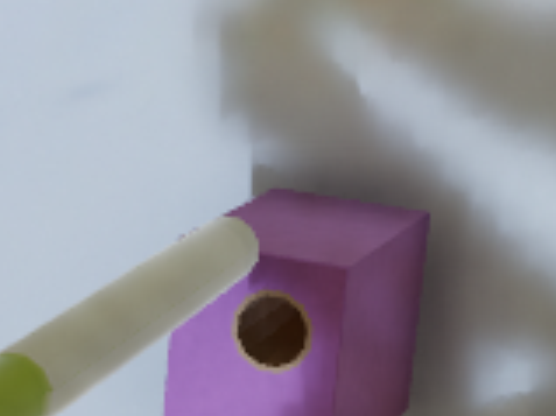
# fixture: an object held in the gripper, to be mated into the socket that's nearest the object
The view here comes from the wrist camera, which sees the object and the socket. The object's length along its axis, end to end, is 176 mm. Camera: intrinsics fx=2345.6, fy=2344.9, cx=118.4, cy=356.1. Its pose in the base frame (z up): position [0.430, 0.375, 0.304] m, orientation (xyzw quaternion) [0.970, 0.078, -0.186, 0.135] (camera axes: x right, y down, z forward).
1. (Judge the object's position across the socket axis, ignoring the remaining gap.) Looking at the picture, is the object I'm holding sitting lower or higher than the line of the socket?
higher
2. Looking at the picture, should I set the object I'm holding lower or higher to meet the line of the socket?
lower
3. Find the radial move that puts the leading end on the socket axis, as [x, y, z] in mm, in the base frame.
[-0.3, -15.1, 0.0]
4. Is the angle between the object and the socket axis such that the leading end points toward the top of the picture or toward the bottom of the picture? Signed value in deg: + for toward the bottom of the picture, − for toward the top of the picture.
-1
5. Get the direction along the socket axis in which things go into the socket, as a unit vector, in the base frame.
[0.00, 0.00, -1.00]
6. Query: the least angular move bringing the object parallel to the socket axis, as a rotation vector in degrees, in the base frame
[-1, -2, 0]
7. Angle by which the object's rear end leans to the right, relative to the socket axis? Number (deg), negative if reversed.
2
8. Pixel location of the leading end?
[232, 244]
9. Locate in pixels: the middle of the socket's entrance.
[271, 331]
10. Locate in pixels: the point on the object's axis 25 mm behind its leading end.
[156, 296]
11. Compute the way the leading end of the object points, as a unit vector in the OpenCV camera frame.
[0.36, -0.26, 0.90]
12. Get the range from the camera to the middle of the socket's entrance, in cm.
28.9 cm
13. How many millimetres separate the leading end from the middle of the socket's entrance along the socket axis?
20.4 mm
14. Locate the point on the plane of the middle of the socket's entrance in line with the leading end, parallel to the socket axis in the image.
[289, 212]
